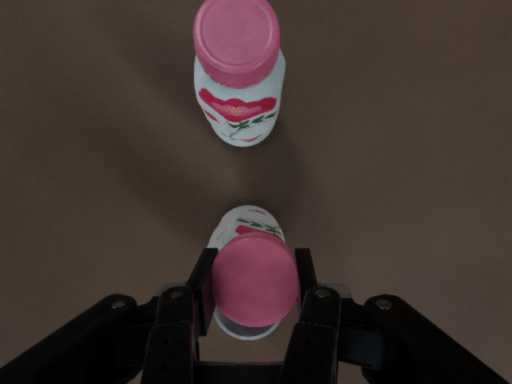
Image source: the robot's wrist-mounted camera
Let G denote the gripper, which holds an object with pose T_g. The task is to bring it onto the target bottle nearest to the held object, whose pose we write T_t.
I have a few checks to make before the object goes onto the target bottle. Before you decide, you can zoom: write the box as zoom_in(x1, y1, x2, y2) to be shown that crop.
zoom_in(160, 134, 410, 384)
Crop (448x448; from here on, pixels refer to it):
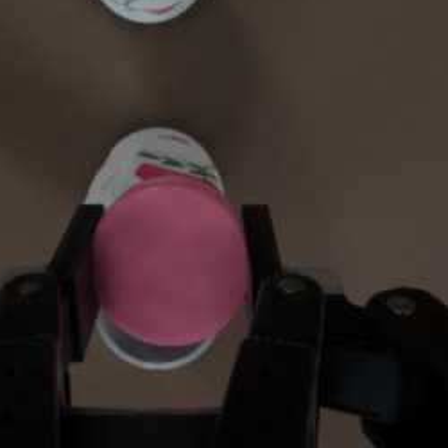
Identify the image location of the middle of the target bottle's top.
(159, 306)
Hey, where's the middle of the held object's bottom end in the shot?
(172, 253)
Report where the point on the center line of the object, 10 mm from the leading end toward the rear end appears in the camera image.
(169, 263)
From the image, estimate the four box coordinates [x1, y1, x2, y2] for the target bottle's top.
[93, 240, 225, 370]
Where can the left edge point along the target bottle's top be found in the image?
(92, 309)
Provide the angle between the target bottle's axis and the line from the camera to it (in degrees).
20°
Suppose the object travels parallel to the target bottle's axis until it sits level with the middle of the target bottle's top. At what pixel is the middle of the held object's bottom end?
(171, 250)
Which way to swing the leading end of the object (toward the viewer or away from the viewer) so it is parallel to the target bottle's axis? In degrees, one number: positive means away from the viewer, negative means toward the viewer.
-2
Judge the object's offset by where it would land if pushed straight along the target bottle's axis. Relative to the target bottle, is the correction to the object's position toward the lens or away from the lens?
Away from the lens
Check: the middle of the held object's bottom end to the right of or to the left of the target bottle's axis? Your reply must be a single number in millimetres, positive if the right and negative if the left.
+4.0
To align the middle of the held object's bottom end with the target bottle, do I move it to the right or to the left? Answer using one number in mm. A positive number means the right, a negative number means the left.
-4.0
